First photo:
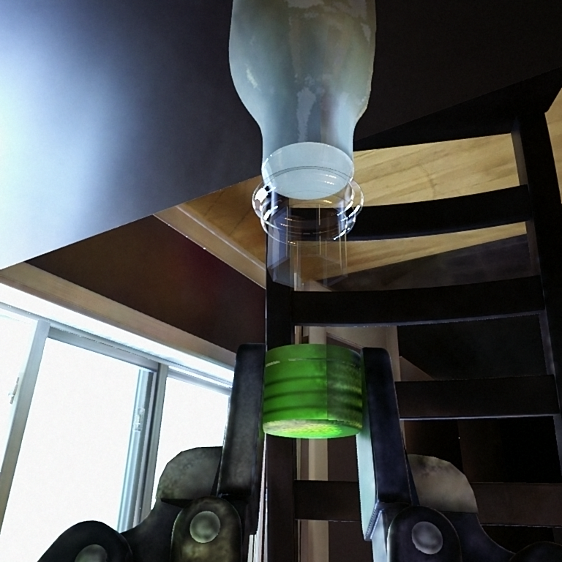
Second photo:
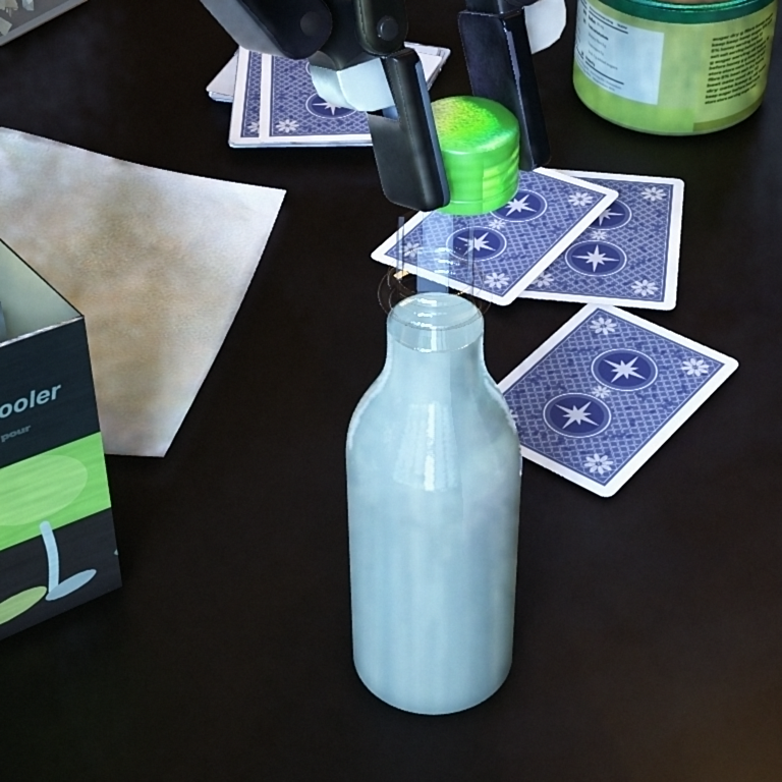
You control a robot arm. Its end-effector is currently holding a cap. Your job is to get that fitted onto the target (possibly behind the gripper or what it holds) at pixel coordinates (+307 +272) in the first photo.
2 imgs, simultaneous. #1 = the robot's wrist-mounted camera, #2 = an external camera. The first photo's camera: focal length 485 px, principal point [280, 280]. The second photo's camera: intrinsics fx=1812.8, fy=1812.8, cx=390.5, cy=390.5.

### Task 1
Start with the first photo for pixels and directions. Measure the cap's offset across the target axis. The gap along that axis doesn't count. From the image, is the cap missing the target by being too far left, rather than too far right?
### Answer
No
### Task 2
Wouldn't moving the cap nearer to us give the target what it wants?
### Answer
Yes
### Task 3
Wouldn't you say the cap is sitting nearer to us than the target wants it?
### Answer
No
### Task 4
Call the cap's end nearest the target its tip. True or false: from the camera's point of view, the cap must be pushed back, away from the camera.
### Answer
False
